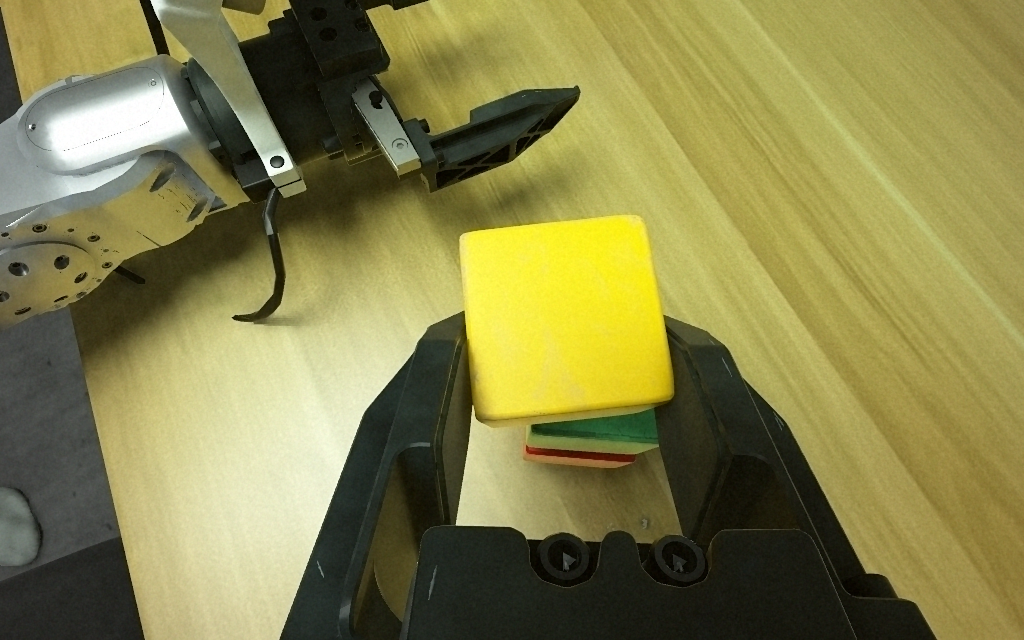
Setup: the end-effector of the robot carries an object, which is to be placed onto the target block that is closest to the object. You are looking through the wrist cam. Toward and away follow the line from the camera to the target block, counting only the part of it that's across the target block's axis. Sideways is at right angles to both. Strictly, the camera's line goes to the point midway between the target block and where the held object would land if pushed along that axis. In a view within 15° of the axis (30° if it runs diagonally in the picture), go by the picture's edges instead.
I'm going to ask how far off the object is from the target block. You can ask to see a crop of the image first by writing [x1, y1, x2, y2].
[330, 200, 750, 620]
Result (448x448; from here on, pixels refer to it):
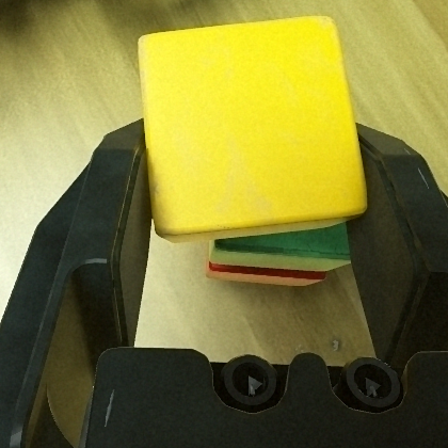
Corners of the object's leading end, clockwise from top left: (156, 93), (304, 76), (329, 227), (170, 244)
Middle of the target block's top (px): (289, 182)
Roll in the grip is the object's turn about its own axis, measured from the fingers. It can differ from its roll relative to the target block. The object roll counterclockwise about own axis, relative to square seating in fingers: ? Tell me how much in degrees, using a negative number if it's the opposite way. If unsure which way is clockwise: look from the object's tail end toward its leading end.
+8
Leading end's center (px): (239, 158)
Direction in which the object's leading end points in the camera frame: [0.04, 0.24, 0.97]
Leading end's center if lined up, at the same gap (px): (297, 171)
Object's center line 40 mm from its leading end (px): (249, 119)
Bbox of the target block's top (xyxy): [213, 109, 364, 261]
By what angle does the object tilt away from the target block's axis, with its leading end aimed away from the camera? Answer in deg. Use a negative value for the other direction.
+6
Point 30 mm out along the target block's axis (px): (312, 151)
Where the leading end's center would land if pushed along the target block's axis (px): (235, 169)
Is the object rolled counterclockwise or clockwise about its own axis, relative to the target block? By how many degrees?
Counterclockwise, 10°
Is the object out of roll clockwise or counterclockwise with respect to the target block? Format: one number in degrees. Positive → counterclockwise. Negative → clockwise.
+10
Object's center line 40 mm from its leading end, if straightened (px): (258, 100)
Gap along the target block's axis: 11.9 mm
